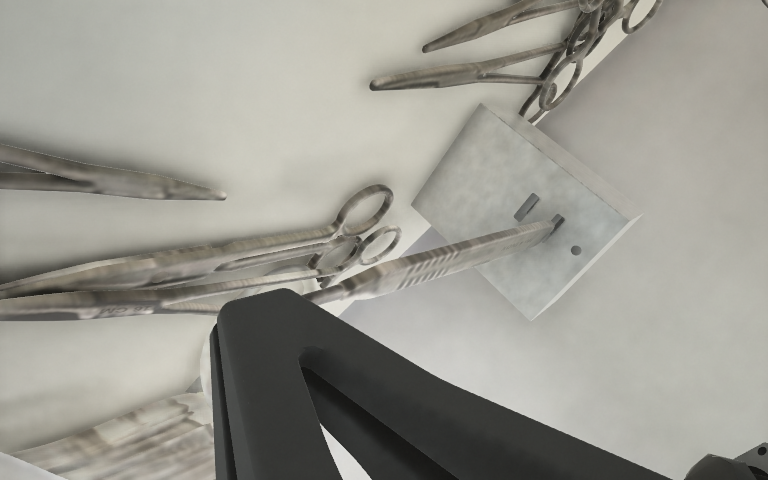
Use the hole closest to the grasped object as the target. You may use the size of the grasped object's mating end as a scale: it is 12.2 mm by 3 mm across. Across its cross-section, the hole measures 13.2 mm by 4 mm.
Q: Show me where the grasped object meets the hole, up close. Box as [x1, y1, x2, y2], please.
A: [490, 170, 590, 270]
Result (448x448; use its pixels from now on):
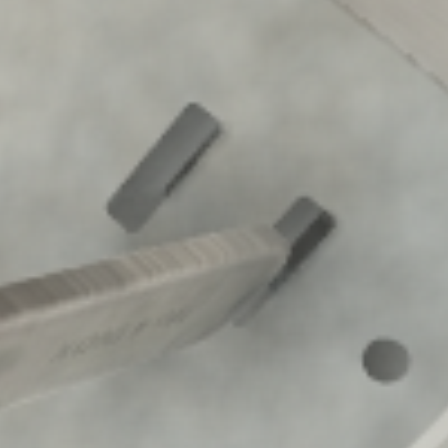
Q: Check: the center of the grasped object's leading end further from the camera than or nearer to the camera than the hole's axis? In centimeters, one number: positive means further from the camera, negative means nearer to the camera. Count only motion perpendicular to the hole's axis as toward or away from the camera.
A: -0.05
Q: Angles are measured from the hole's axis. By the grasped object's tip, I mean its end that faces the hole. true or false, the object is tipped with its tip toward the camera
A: true
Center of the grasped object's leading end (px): (254, 276)
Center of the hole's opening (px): (271, 262)
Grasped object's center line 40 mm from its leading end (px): (31, 340)
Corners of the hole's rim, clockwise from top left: (303, 192), (339, 221), (240, 331), (206, 301)
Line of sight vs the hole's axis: 18°
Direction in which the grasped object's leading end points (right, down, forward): [0.66, -0.13, 0.74]
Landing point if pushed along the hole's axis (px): (279, 266)
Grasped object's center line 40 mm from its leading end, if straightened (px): (82, 341)
